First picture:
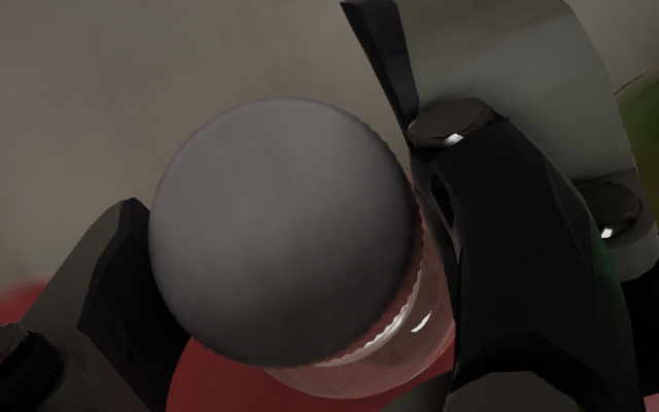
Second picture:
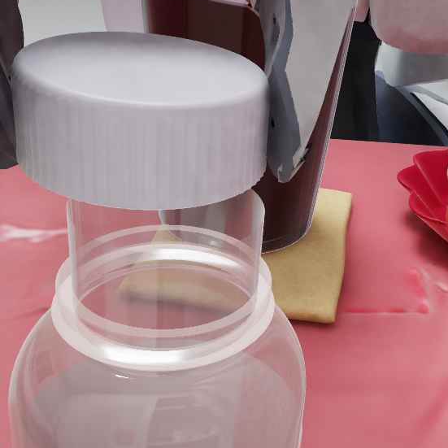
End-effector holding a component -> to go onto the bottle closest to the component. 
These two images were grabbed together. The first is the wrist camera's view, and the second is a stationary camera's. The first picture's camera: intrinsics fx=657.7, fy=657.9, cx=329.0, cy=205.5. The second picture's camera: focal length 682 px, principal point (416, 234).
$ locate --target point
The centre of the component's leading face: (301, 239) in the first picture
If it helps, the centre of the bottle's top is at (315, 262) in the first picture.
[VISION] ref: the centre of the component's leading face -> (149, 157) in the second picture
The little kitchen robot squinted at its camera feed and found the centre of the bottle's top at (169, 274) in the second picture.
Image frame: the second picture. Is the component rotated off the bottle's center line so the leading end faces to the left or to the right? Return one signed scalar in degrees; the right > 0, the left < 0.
0
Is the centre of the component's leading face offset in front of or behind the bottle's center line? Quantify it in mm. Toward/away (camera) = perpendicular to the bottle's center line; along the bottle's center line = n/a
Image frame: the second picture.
0.5 mm in front
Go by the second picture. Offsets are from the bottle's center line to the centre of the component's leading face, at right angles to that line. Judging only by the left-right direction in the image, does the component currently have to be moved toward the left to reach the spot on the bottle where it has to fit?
No
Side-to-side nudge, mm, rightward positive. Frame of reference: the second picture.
3.9 mm
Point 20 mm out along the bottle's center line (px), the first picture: (291, 253)
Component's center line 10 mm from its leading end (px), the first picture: (286, 232)
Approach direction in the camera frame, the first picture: [0.20, 0.17, 0.96]
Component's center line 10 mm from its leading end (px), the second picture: (148, 105)
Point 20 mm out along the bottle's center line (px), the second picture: (170, 188)
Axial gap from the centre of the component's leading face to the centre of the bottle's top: 26.6 mm
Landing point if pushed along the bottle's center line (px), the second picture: (149, 275)
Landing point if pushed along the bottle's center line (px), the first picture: (332, 255)
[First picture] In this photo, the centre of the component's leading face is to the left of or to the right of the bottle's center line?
Right
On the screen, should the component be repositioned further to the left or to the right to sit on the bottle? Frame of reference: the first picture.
It should be repositioned further to the left.
